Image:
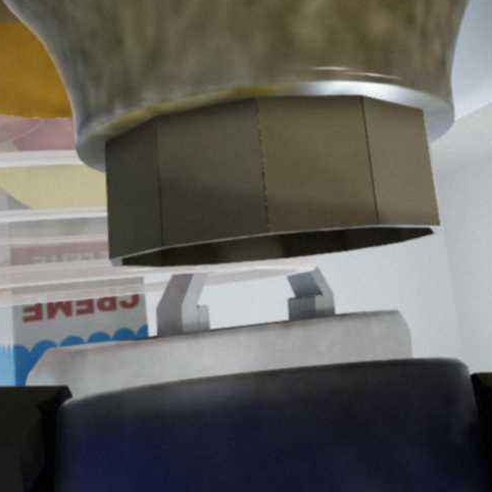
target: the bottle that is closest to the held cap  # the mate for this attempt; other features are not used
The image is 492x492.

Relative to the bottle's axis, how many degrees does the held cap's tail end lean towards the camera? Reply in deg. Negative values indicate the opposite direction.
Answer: 10.1
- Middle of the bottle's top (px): [278, 249]
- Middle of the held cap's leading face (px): [266, 382]
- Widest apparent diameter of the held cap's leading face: 410 px
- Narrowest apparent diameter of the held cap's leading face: 22 px
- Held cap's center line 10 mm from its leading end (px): [272, 458]
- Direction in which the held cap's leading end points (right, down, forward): [-0.10, -0.92, 0.38]
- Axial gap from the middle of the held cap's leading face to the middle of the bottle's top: 19 mm
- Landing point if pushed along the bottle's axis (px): [255, 251]
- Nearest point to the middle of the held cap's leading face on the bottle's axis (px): [291, 379]
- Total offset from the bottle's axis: 4 mm
